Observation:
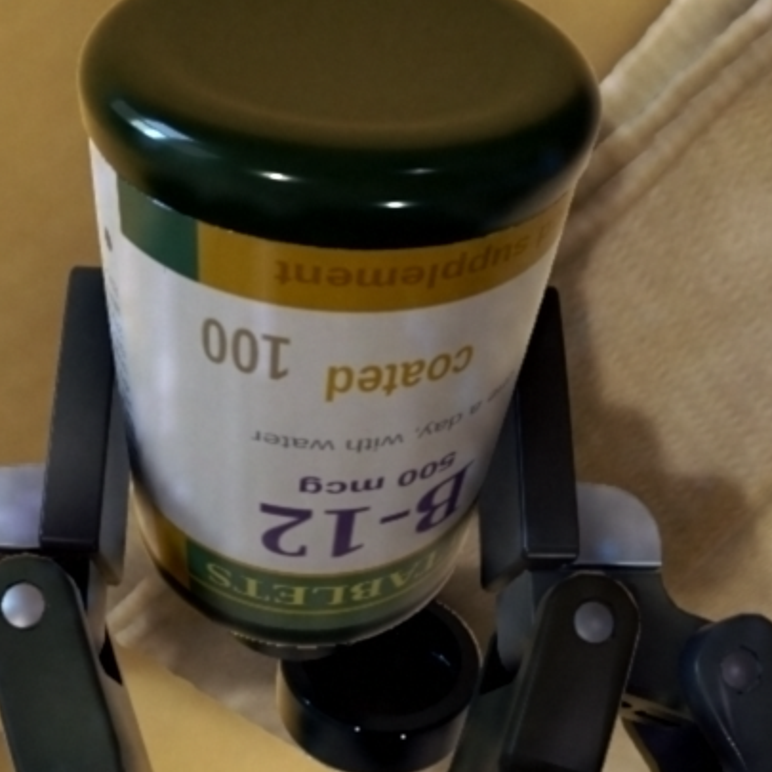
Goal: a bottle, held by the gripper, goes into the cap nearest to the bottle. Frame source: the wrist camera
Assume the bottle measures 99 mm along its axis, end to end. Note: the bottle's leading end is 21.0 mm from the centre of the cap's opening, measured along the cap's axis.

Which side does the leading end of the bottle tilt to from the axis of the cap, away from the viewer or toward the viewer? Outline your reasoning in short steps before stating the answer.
Leading end at [296, 581]
50 mm back along its center line: [313, 380]
If it were straight, that would be at [311, 322]
The difference has a component of 47.0 px toward the viewer
At about 3.67 px/mm, that's 47.0 / 3.67 = 12.8 mm
Its tail end leans asin(12.8 / 50) = 15° that way, so its leading end points away from the viewer
=> Away
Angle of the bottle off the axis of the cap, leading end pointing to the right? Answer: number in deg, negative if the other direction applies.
-2
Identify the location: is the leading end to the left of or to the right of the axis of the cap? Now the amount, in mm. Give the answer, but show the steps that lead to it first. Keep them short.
Leading end at [296, 581], cap at [381, 652]
Gap along the axis ≈ 21.0 mm
Pushed straight in, it lands at [291, 661]
Its miss has a component of 88.9 px to the left
Scale that way ≈ 5.28 px/mm
Offset = 88.9 / 5.28 = 16.8 mm
=> Left, 16.8 mm
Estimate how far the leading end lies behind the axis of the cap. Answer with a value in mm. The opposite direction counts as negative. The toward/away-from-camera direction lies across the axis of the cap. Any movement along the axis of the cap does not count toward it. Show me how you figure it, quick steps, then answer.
Leading end at [296, 581], cap at [381, 652]
Gap along the axis ≈ 21.0 mm
Pushed straight in, it lands at [291, 661]
Its miss has a component of 18.0 px toward the viewer
Scale that way ≈ 3.91 px/mm
Offset = 18.0 / 3.91 = 4.6 mm
=> -4.6
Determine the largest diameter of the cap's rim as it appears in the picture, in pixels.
162 px
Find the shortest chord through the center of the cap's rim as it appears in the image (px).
119 px
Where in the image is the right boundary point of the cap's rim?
[462, 660]
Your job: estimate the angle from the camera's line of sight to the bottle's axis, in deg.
31°
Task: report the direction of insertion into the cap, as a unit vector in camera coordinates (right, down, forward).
[-0.07, 0.81, 0.59]
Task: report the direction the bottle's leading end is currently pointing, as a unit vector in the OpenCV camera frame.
[-0.08, 0.63, 0.77]
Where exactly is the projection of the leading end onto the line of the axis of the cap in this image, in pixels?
[393, 573]
